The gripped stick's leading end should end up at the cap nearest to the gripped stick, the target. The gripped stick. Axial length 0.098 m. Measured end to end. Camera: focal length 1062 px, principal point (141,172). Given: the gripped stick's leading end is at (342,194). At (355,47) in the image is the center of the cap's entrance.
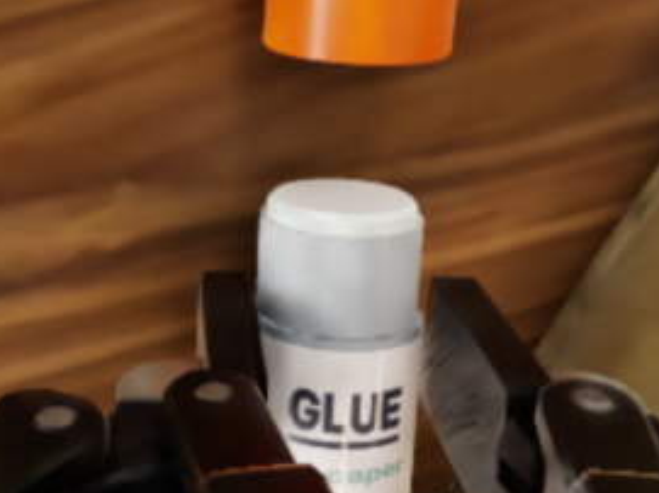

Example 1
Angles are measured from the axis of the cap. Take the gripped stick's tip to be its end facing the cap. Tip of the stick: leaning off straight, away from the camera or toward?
Away
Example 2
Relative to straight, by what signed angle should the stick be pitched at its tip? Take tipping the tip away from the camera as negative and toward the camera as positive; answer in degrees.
+3°
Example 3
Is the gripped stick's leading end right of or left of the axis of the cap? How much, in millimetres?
Left, 0.2 mm
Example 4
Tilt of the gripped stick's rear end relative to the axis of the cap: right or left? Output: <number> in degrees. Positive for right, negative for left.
1
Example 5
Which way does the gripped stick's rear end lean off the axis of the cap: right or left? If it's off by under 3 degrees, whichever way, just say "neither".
neither
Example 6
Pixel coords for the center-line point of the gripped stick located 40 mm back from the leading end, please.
(328,435)
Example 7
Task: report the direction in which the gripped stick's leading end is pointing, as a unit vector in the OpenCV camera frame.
[0.01, -0.97, -0.24]
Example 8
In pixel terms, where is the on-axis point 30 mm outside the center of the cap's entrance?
(340,237)
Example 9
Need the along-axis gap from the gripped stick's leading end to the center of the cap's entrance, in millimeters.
21.8 mm
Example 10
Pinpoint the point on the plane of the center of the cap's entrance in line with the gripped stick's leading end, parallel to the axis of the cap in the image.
(353,51)
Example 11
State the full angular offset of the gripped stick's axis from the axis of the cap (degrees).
3 degrees
